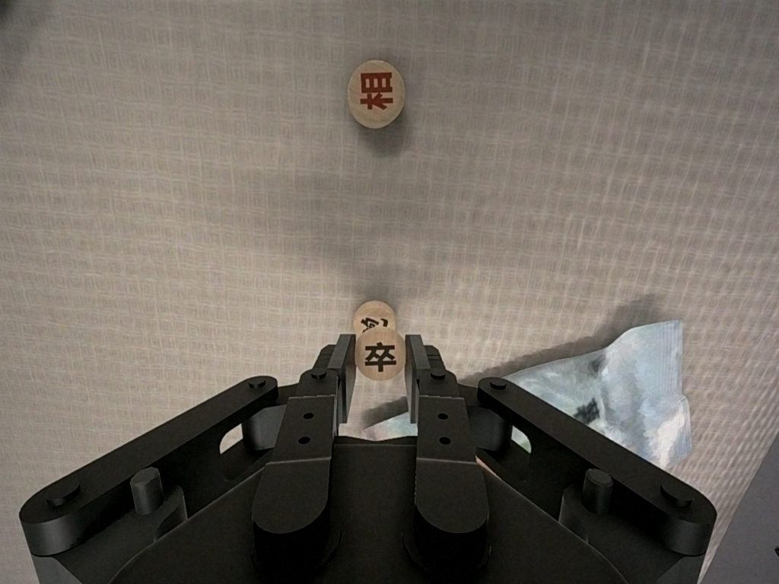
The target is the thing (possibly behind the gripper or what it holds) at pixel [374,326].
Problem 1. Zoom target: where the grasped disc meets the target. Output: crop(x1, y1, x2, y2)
crop(320, 260, 440, 380)
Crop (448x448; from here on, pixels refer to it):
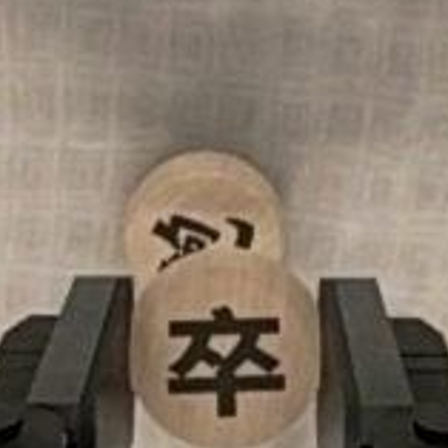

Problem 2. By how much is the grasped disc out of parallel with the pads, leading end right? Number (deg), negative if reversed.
0

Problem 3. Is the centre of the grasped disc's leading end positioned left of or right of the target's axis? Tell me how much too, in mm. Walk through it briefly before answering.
Leading end at (226, 333), target at (204, 246)
Gap along the axis ≈ 30.5 mm
Pushed straight on, it lands at (227, 232)
Its miss has a component of 22.2 px right
Scale that way ≈ 6.72 px/mm
Offset = 22.2 / 6.72 = 3.3 mm
=> right, 3.3 mm

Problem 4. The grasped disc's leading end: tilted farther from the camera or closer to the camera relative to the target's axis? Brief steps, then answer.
Leading end at (226, 333)
10 mm back along its center line: (225, 360)
If it were straight, that would be at (226, 375)
The difference has a component of 14.1 px closer to the camera
At about 7.3 px/mm, that's 14.1 / 7.3 = 1.9 mm
Its back end leans asin(1.9 / 10) = 11° that way, so its leading end points farther from the camera
=> farther

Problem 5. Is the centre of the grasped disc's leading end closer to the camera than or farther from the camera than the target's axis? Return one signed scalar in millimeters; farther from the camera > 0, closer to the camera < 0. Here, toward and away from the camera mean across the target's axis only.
-2.5

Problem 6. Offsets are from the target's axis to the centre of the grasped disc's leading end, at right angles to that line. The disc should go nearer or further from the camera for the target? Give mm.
Further, 2.5 mm.
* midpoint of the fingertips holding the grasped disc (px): (224, 374)
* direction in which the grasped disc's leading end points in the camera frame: [-0.01, -0.15, 0.99]
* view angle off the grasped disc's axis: 18°
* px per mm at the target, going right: 6.7
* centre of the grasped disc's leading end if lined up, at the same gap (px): (200, 350)
